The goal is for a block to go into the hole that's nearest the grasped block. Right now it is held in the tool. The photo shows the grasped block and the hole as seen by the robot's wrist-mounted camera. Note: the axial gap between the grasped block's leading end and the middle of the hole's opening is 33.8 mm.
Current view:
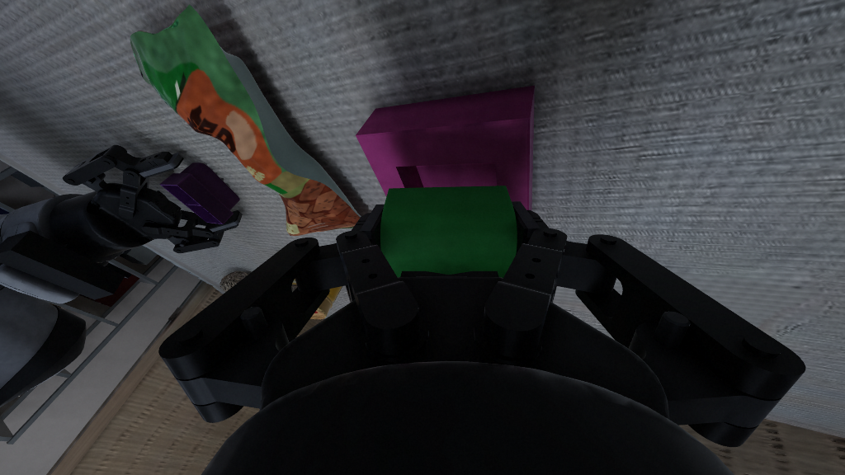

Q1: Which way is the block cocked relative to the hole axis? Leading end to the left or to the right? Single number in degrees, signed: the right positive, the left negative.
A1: -12
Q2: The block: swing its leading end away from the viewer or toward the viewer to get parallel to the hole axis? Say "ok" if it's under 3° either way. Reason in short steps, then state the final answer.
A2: If it were straight, the block would be seen about 54° from end-on
It's seen about 39° from end-on
Its tail end leans 54 - 39 = 15° toward the viewer, so its leading end points away from the viewer
Answer: toward
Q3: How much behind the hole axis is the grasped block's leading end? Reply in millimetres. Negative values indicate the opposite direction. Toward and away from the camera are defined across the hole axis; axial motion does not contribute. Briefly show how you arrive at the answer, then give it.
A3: Leading end at [446, 232], hole at [451, 202]
Gap along the axis ≈ 33.8 mm
Pushed straight in, it lands at [458, 193]
Its miss has a component of 10.0 px toward the viewer
Scale that way ≈ 1.01 px/mm
Offset = 10.0 / 1.01 = 9.9 mm
Answer: -9.9
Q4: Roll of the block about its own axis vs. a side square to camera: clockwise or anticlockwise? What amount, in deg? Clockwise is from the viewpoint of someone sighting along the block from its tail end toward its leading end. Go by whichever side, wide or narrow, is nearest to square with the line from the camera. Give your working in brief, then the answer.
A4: Across its leading end, its midline runs from [395, 232] to [499, 231]
Square to the camera, that would run from [395, 233] to [499, 231]
So it's rolled about 1° clockwise
Answer: 1° clockwise
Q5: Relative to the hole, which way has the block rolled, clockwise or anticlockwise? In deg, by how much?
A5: 11° clockwise
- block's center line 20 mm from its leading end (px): [446, 255]
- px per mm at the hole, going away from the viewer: 1.0
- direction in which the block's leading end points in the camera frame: [0.05, -0.65, 0.76]
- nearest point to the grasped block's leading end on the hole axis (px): [439, 239]
